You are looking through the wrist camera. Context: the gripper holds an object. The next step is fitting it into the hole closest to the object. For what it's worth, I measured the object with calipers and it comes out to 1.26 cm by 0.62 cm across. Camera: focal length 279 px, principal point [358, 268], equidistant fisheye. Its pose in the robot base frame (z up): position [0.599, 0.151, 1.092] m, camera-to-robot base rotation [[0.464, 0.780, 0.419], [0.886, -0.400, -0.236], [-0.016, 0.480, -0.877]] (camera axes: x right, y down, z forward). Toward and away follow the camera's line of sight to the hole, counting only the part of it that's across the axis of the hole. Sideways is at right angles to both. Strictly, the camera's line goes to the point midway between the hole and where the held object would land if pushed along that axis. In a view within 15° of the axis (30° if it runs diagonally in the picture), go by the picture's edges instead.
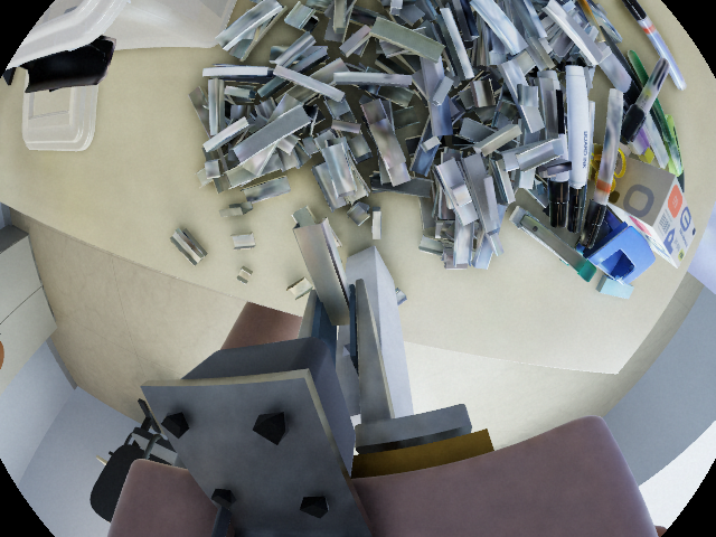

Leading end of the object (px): [344, 320]
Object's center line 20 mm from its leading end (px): [331, 285]
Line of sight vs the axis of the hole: 52°
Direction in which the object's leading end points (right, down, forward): [0.24, 0.83, 0.50]
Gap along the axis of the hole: 0.0165 m
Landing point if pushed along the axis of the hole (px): [360, 343]
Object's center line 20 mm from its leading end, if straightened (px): [321, 287]
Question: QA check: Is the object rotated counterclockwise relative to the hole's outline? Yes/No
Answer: No
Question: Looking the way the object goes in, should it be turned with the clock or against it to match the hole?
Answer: Against it
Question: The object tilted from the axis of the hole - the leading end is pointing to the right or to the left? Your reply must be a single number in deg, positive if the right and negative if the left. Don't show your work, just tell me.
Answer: -11
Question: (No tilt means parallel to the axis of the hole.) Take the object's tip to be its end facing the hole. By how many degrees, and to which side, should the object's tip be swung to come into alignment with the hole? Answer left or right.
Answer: 11 degrees, right
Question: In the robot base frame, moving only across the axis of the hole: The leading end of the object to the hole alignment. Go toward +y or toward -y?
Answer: -y
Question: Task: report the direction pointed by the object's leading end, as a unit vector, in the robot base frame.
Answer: [0.97, -0.24, -0.04]
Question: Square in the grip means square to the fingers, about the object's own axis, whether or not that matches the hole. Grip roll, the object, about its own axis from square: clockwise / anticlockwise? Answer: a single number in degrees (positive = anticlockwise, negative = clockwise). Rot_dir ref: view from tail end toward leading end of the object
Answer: -12
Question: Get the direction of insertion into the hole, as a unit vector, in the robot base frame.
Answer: [1.00, 0.00, 0.00]
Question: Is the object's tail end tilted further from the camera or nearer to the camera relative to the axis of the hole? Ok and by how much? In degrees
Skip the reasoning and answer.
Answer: 8° nearer
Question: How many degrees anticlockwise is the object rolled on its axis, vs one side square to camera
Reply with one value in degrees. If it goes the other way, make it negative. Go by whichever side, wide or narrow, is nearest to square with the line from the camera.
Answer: -26
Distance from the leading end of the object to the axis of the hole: 0.0027 m
